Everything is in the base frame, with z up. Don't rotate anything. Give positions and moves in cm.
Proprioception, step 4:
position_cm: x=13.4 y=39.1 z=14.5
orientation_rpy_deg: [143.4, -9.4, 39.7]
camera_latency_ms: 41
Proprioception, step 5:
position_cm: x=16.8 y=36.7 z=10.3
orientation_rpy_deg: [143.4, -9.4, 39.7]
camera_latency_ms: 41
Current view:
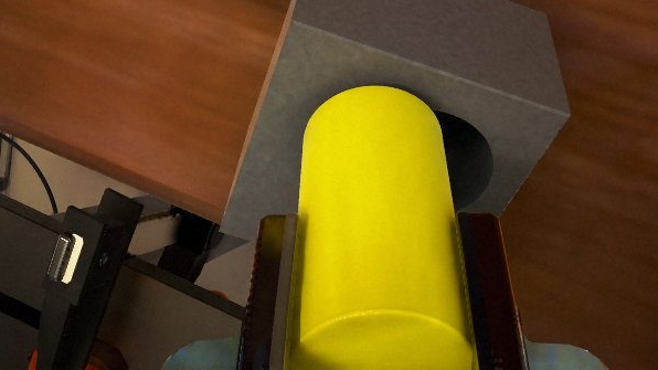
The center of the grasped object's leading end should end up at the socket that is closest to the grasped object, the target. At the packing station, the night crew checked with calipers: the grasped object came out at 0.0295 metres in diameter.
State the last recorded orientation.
[143.4, -9.4, 39.7]
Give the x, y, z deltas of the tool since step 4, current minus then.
x=3.4 y=-2.4 z=-4.2
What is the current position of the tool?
x=16.8 y=36.7 z=10.3
